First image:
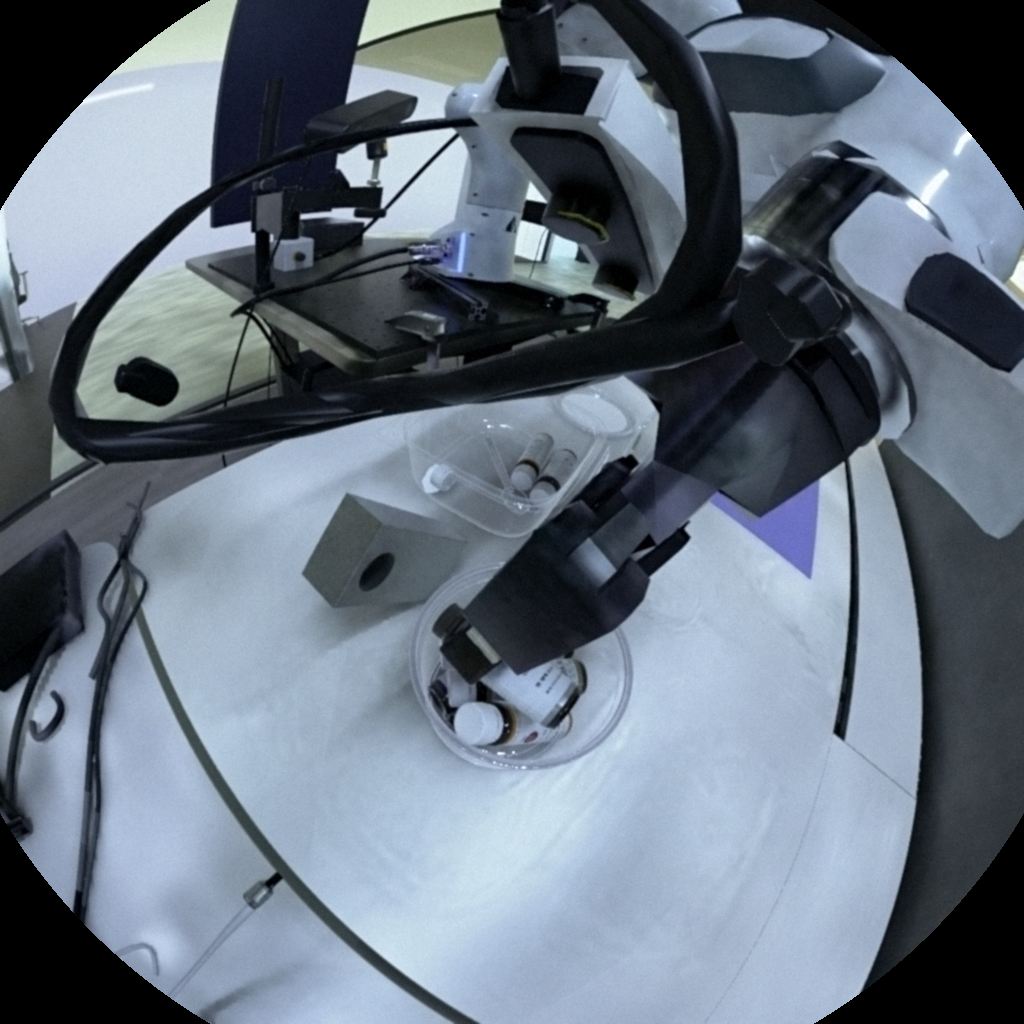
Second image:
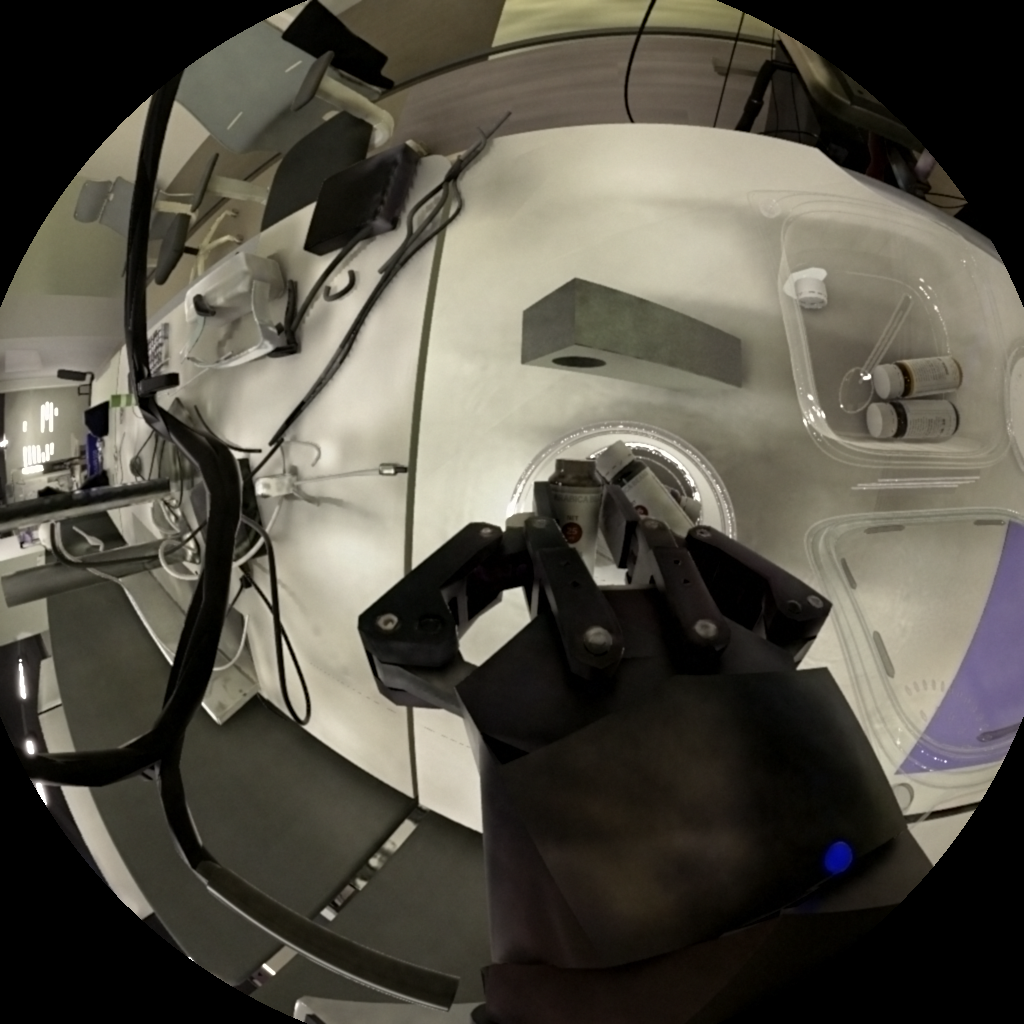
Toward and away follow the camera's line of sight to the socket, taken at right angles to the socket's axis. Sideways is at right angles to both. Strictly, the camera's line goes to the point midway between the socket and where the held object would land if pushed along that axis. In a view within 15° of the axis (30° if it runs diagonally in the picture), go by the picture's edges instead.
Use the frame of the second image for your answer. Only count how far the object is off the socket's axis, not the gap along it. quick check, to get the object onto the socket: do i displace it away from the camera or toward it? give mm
away from the camera, 7.1 mm

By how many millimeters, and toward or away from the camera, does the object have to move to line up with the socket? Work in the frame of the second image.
7.1 mm away from the camera.
